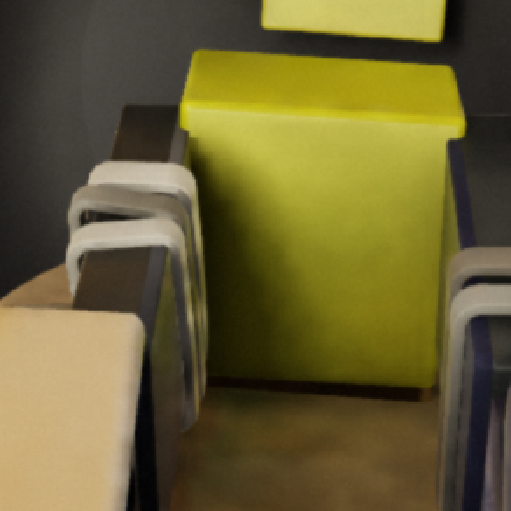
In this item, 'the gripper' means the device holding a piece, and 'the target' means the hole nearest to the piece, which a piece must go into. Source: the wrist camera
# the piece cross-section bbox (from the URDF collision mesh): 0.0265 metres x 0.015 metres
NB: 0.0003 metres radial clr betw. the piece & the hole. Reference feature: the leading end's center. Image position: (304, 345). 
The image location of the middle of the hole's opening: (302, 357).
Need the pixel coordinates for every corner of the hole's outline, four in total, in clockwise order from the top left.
(184, 315), (426, 333), (432, 403), (165, 383)
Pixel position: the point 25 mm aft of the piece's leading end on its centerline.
(321, 125)
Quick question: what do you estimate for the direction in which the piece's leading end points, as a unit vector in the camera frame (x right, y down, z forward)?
[-0.08, 0.91, 0.41]
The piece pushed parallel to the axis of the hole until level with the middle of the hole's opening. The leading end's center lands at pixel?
(303, 364)
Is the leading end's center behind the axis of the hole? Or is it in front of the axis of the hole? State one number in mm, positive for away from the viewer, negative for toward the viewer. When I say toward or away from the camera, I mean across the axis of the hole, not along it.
-2
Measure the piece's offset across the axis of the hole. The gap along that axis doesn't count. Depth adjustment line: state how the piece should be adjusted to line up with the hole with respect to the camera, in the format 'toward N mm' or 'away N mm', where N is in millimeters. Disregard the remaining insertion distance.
away 2 mm
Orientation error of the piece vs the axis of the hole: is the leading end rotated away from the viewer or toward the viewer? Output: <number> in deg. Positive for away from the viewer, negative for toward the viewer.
4
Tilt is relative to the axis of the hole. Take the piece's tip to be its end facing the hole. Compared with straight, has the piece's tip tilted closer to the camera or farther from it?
Farther from the camera.
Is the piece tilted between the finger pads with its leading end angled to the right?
No
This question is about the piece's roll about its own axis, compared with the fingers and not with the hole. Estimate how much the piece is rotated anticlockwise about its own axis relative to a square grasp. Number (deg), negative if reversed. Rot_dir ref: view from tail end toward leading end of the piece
0
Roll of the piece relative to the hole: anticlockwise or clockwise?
Anticlockwise
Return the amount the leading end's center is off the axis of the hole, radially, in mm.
2 mm
